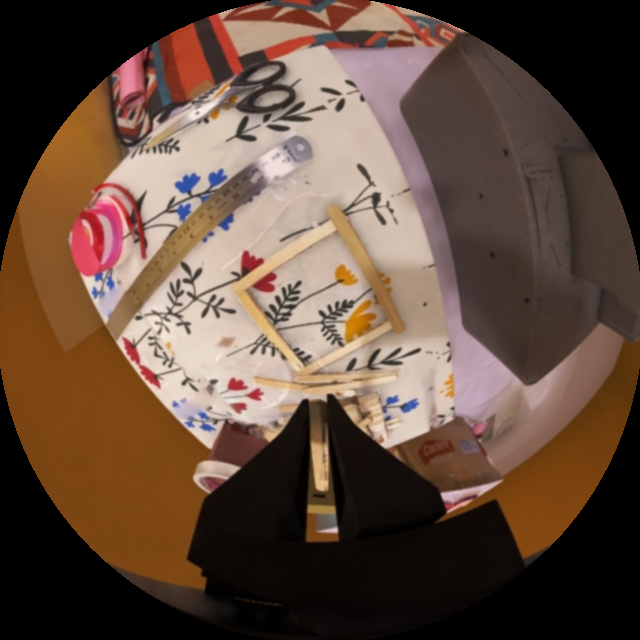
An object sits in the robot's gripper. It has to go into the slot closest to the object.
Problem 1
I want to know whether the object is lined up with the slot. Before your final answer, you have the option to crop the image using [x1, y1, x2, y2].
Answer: [270, 440, 370, 540]
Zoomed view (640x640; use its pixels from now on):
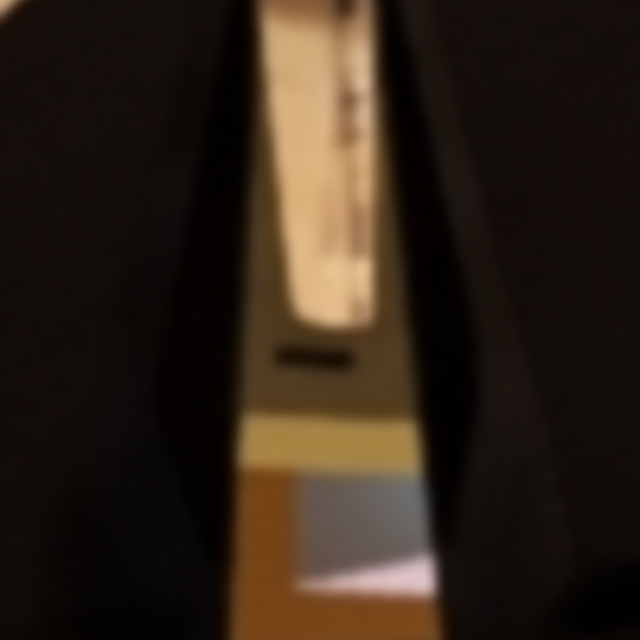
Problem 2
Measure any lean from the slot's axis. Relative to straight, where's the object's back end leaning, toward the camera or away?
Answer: It's leaning toward the camera.
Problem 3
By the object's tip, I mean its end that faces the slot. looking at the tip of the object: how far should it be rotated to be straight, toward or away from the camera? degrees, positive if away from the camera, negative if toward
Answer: -5°
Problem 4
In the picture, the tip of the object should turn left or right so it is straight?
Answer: left
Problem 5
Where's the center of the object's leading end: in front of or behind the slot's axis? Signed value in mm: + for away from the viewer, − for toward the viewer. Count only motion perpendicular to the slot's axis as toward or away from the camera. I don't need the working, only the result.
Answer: -6
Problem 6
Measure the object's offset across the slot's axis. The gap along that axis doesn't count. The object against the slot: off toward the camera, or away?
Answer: toward the camera
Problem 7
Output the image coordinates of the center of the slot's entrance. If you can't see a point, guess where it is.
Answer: [315, 358]
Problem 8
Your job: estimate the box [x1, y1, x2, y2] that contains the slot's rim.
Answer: [275, 346, 354, 370]
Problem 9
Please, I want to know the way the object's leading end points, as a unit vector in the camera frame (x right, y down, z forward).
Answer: [0.02, 0.90, 0.43]
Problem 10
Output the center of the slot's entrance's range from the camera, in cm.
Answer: 24.4 cm
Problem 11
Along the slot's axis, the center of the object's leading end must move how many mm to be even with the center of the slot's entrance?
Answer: Hard to tell from this far: about 25 to 50 mm. A closer look would help.
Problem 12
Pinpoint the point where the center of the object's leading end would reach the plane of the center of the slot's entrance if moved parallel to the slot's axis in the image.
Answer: [307, 389]
